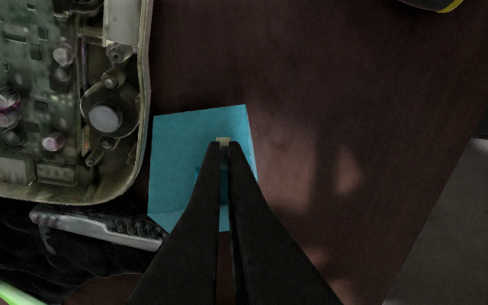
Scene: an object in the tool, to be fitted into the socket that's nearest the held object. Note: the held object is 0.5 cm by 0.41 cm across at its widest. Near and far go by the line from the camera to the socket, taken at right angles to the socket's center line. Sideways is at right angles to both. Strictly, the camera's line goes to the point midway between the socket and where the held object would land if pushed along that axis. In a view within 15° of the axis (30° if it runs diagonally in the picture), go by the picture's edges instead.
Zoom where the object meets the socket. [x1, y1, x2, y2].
[170, 110, 270, 210]
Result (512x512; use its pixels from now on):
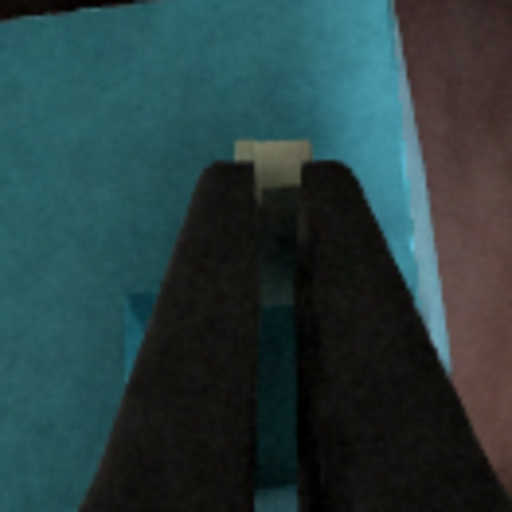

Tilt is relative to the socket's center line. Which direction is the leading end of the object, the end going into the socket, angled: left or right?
left

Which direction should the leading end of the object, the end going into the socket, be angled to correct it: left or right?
right

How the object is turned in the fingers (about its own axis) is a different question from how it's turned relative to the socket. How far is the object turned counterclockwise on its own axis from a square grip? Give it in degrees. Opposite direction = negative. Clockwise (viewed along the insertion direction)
4

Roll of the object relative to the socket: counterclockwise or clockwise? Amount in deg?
3° counterclockwise

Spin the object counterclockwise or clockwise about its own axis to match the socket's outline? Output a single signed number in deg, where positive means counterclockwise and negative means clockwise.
-3
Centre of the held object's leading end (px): (270, 289)
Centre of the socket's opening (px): (188, 339)
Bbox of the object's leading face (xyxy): [234, 264, 305, 316]
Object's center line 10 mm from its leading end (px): (273, 222)
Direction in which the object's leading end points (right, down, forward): [-0.08, 0.50, 0.86]
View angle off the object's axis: 28°
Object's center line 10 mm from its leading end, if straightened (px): (246, 226)
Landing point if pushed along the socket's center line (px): (275, 302)
